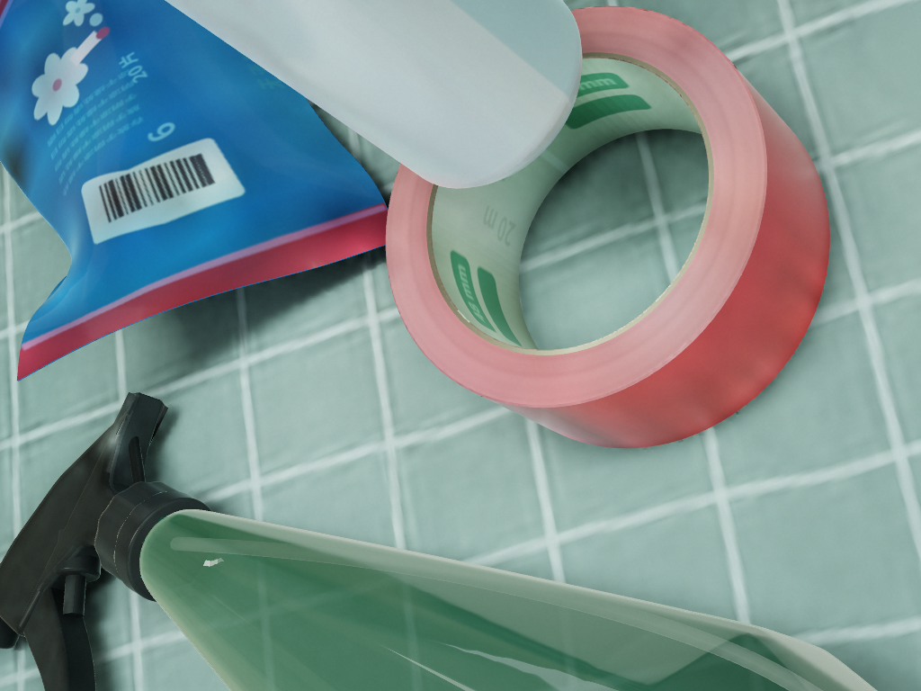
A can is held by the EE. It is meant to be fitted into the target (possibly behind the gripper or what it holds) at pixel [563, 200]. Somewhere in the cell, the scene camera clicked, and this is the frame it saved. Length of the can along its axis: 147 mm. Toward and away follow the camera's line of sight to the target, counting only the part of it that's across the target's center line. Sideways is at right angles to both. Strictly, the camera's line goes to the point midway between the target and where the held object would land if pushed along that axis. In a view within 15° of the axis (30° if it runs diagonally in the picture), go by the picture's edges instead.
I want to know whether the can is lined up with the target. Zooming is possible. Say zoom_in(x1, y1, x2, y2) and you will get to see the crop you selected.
zoom_in(260, 0, 800, 540)
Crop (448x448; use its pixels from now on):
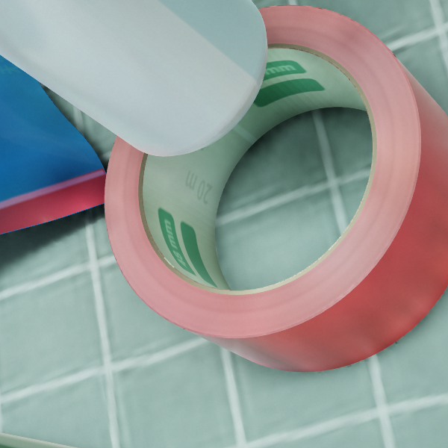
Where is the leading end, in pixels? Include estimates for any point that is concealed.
[206, 85]
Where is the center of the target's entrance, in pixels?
[252, 166]
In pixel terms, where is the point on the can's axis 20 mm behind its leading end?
[161, 50]
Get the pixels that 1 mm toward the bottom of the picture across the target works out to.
3.5
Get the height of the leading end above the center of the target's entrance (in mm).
19.9
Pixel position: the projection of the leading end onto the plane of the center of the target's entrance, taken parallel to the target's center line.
[238, 111]
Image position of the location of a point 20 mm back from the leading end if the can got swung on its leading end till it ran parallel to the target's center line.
[171, 57]
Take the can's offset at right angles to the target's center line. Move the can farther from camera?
No
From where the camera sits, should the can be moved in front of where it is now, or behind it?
in front
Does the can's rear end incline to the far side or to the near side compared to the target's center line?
far side
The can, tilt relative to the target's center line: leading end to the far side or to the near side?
near side
